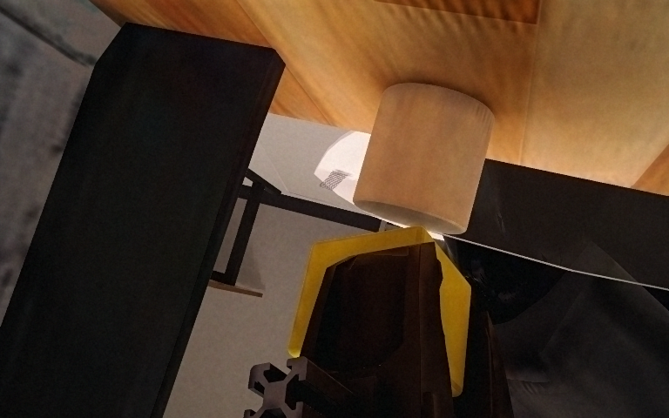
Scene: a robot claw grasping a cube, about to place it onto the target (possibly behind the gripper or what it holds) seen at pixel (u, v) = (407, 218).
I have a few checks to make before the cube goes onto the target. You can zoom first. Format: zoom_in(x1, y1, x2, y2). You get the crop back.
zoom_in(210, 110, 500, 400)
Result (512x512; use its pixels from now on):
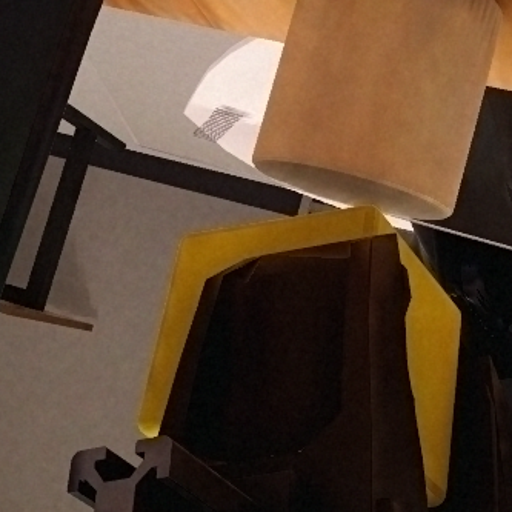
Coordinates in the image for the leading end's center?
(323, 270)
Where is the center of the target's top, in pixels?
(349, 192)
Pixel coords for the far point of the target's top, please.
(345, 205)
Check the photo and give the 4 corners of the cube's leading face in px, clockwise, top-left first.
(178, 231), (377, 198), (464, 309), (280, 328)
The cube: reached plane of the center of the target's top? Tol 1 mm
no
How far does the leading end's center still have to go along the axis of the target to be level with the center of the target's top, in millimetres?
12 mm
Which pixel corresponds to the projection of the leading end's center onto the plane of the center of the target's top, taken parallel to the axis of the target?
(345, 191)
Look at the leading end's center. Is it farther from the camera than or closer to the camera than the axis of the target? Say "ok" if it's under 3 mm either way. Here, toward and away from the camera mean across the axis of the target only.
ok
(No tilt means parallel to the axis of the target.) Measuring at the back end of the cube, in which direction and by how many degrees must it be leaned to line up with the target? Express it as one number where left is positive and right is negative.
+6.1°
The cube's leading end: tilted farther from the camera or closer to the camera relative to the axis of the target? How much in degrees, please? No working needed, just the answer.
farther, 24.8°
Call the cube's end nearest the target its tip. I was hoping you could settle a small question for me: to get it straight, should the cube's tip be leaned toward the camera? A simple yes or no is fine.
Yes
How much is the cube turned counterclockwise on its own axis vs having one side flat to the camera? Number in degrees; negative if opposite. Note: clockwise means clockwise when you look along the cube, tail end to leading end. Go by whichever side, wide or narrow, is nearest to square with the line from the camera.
31.2
